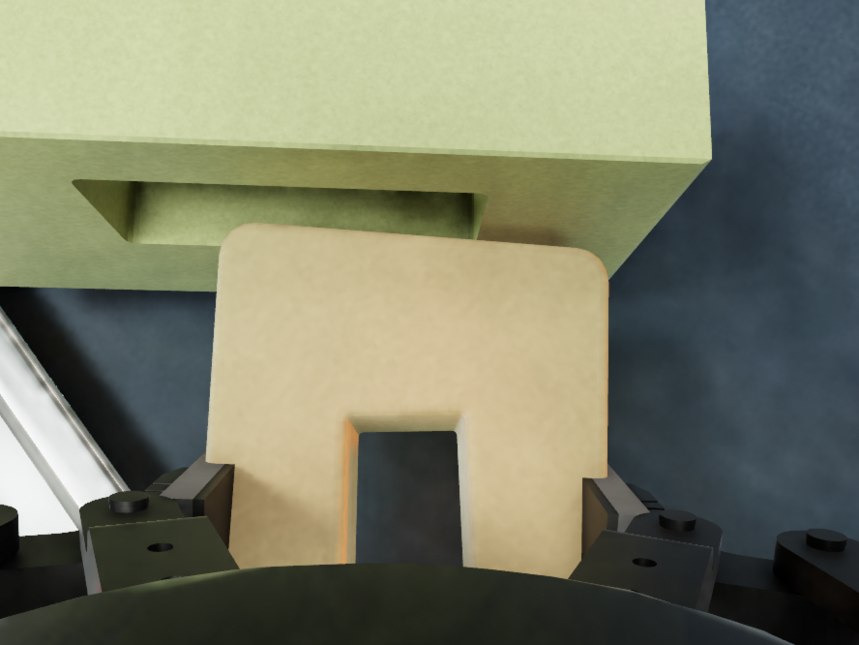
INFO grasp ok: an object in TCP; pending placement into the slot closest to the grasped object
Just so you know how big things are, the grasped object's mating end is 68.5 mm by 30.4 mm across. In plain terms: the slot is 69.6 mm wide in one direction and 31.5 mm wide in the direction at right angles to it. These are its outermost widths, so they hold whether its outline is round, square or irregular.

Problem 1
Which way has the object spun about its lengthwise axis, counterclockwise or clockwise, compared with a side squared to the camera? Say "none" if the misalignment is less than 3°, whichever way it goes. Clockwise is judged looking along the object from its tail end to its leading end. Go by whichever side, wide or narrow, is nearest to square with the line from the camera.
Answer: none
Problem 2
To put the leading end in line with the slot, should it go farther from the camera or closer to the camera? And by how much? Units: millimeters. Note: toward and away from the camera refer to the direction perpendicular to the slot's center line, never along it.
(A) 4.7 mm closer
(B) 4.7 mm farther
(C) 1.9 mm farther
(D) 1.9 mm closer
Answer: D
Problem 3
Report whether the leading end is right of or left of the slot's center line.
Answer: right
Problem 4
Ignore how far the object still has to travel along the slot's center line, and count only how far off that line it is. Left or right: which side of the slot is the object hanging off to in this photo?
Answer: right
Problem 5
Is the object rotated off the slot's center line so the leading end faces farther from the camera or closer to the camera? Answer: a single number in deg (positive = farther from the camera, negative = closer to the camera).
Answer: -1
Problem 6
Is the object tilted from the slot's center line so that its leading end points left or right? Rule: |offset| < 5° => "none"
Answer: none
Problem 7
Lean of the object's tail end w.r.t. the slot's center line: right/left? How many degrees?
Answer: 3° left
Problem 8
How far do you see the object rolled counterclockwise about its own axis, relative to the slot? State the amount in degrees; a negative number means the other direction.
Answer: +1
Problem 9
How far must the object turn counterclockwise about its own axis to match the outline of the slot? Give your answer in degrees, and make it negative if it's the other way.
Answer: -1
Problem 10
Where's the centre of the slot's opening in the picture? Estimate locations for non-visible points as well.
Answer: [293, 220]
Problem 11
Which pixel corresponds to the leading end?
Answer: [418, 258]
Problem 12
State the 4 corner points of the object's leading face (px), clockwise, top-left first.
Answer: [233, 217], [600, 246], [568, 292], [264, 269]
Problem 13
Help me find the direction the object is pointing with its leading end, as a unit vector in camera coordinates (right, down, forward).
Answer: [0.06, -0.99, 0.15]
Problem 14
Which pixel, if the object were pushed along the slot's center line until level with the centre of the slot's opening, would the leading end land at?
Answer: [418, 230]
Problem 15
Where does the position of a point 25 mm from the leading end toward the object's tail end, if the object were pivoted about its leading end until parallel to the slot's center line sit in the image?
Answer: [416, 388]
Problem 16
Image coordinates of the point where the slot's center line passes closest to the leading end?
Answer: [292, 249]
